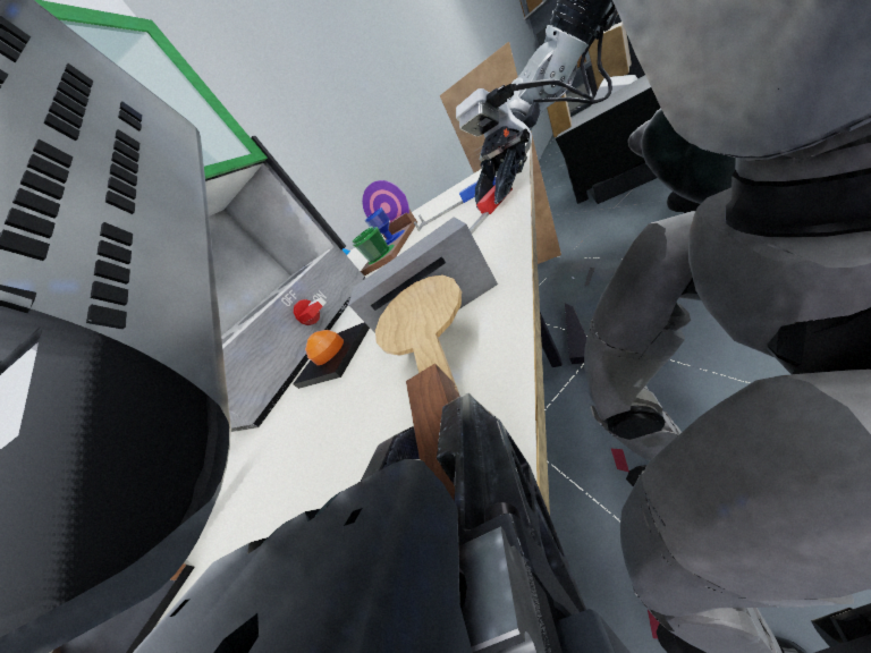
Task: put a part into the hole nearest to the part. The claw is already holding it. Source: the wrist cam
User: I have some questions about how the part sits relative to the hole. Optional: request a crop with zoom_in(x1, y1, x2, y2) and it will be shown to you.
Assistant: zoom_in(270, 210, 510, 450)
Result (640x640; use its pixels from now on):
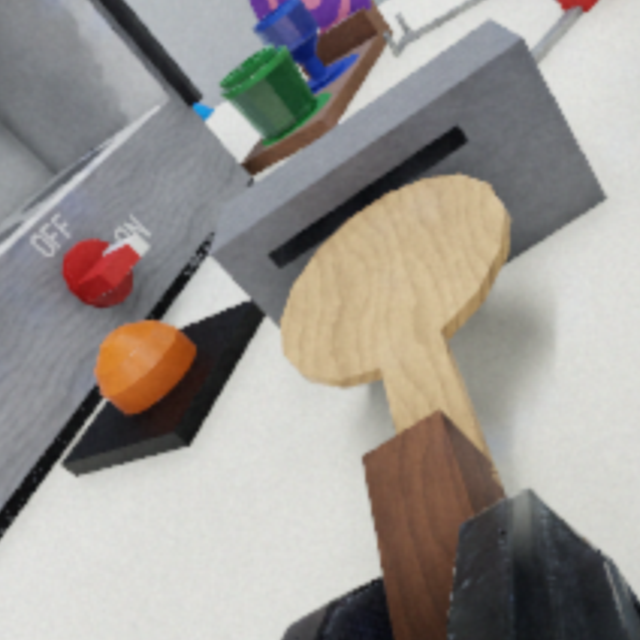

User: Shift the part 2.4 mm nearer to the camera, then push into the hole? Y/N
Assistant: No. Swing the part's tail end 2 degrees to the left and 7 degrees nearer to the camera, pivoting on its leading end. Then make that move, and slide it straight in.

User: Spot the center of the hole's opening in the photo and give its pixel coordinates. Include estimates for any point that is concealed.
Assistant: (366, 198)

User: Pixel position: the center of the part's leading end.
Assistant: (370, 211)

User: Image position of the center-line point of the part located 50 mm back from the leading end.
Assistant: (400, 308)

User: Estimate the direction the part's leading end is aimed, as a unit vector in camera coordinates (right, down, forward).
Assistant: [-0.22, -0.58, 0.78]

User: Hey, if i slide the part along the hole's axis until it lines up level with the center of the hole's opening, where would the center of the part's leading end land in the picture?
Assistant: (369, 206)
